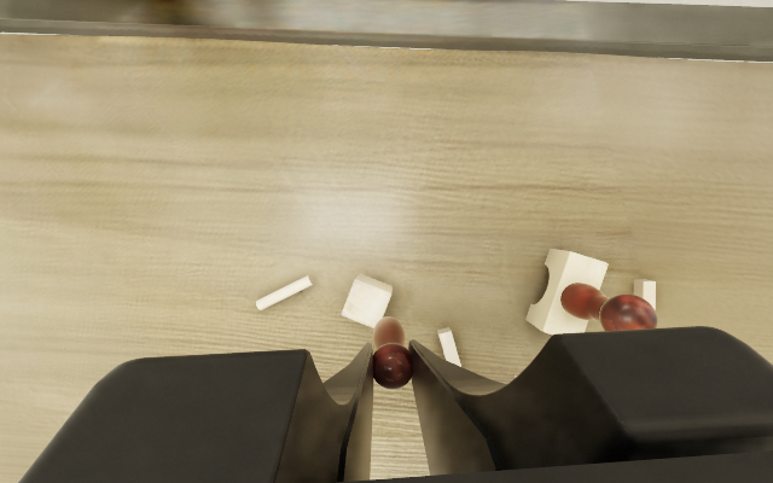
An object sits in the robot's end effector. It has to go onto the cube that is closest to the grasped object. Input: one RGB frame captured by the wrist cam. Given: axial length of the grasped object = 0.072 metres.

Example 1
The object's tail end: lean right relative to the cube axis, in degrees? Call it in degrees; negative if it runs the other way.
+2
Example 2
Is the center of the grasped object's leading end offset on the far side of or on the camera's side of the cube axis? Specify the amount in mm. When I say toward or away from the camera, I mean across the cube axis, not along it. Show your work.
Leading end at [388, 330], cube at [366, 305]
Gap along the axis ≈ 28.4 mm
Pushed straight on, it lands at [389, 317]
Its miss has a component of 7.2 px away from the camera
Scale that way ≈ 1.35 px/mm
Offset = 7.2 / 1.35 = 5.3 mm
=> 5.3 mm to the far side
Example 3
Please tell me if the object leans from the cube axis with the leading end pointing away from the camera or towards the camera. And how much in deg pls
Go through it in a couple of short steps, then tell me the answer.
Leading end at [388, 330]
50 mm back along its center line: [392, 356]
If it were straight, that would be at [386, 366]
The difference has a component of 11.0 px towards the camera
At about 2.08 px/mm, that's 11.0 / 2.08 = 5.3 mm
Its tail end leans asin(5.3 / 50) = 6° that way, so its leading end points away from the camera
=> 6° away
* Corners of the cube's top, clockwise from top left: [354, 279], [392, 293], [377, 330], [340, 316]
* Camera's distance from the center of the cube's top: 22.6 cm
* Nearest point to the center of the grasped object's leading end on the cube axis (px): [362, 316]
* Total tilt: 6°
